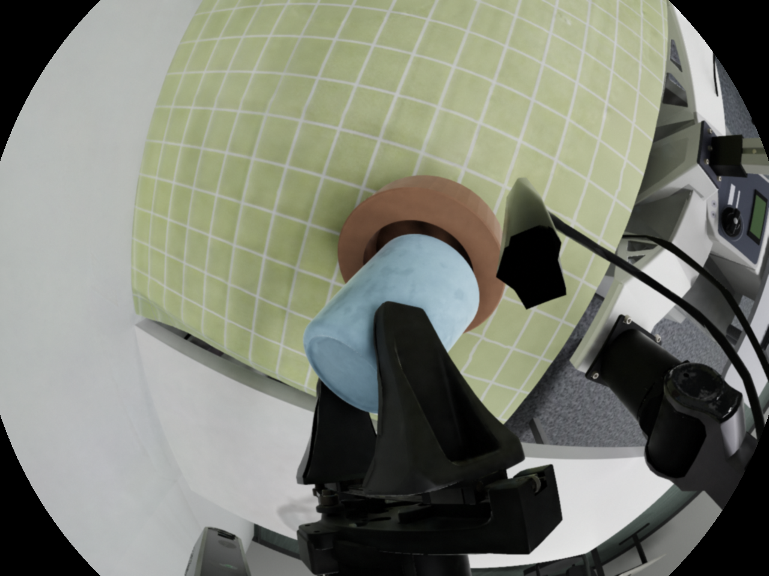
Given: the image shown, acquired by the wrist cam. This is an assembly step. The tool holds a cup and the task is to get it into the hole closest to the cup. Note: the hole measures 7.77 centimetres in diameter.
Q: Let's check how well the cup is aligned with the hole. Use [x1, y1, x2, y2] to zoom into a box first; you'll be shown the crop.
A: [300, 100, 640, 440]
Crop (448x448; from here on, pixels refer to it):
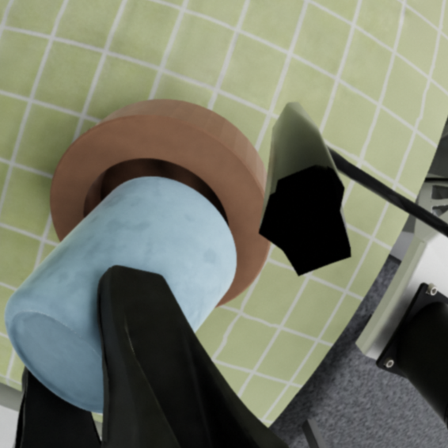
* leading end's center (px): [162, 249]
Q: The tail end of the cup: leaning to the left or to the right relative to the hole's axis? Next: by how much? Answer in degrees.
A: 11 degrees left
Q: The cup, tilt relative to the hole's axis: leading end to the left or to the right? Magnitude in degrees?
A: 11 degrees right
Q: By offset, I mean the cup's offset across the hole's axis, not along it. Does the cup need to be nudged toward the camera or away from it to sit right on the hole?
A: Toward it
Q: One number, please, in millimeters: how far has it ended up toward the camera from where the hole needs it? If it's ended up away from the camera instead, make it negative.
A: -2 mm
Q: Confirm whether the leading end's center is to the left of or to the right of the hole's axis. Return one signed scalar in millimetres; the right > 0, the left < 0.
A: 8
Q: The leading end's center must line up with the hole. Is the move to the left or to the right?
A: left
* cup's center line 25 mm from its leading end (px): [138, 275]
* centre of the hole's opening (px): [153, 229]
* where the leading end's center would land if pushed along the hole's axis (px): [166, 240]
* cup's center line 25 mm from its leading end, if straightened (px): [148, 280]
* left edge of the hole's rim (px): [84, 198]
